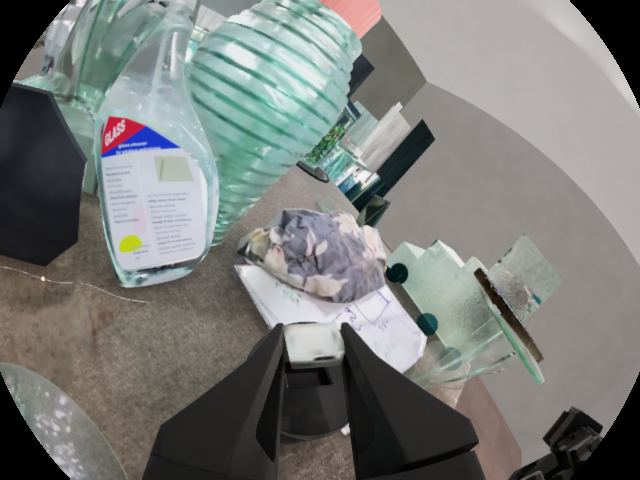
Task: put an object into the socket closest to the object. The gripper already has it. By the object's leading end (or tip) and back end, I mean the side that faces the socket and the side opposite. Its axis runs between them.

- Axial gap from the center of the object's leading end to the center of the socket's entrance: 0.0288 m
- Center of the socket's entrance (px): (307, 373)
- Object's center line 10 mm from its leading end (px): (313, 345)
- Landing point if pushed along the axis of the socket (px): (313, 373)
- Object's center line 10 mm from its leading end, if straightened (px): (313, 344)
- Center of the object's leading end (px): (313, 353)
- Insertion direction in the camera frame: [-0.02, 0.79, 0.61]
